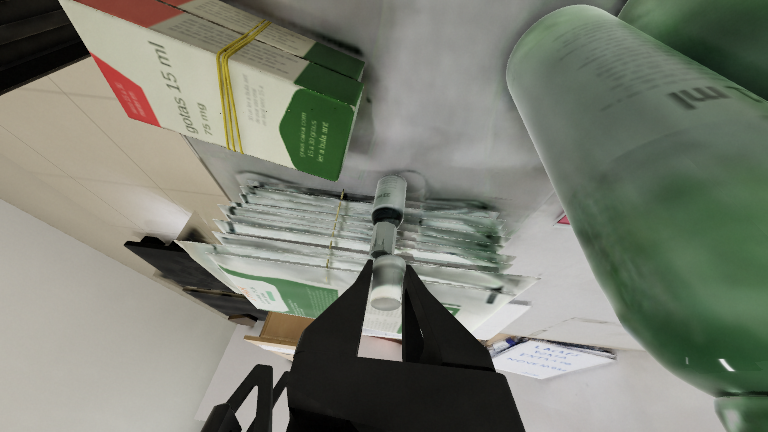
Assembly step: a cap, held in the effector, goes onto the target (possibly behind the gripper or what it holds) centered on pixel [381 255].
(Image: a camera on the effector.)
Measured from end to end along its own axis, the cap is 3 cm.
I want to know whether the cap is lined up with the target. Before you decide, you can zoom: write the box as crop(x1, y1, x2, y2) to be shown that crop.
crop(350, 240, 450, 340)
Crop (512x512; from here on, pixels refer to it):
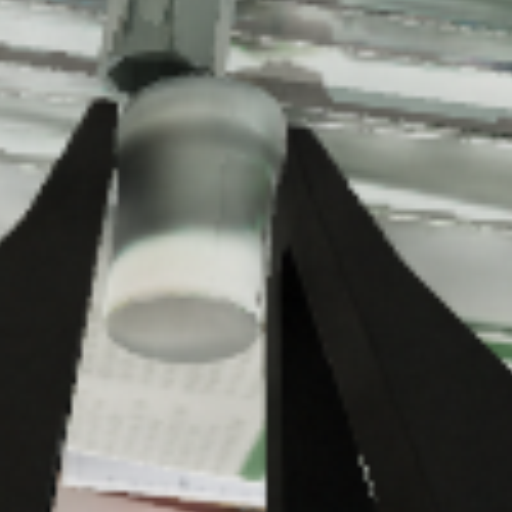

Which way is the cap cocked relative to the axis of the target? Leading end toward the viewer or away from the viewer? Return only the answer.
away

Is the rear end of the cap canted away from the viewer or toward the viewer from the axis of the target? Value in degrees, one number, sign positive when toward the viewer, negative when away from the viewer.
+10
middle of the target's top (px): (160, 81)
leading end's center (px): (201, 120)
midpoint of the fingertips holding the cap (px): (195, 147)
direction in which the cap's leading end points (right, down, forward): [0.09, -0.66, 0.74]
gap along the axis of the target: 4.8 mm
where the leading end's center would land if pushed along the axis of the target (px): (205, 87)
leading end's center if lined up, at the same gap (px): (155, 113)
